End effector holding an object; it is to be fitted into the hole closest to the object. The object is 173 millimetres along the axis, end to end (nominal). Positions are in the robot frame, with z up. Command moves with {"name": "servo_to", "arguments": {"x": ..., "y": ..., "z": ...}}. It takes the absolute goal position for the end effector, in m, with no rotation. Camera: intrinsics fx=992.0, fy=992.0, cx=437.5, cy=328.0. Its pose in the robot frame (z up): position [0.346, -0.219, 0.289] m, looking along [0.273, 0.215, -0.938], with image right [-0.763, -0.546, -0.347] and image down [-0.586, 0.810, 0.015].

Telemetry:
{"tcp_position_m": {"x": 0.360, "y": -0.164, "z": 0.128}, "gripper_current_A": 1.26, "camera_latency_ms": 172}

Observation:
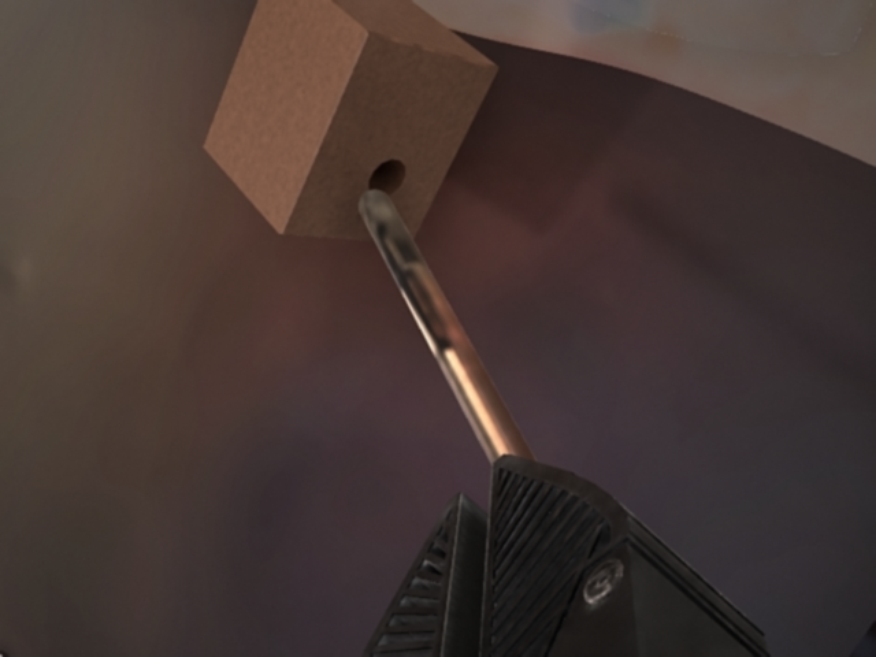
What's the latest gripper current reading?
1.26 A
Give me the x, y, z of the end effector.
{"x": 0.360, "y": -0.164, "z": 0.128}
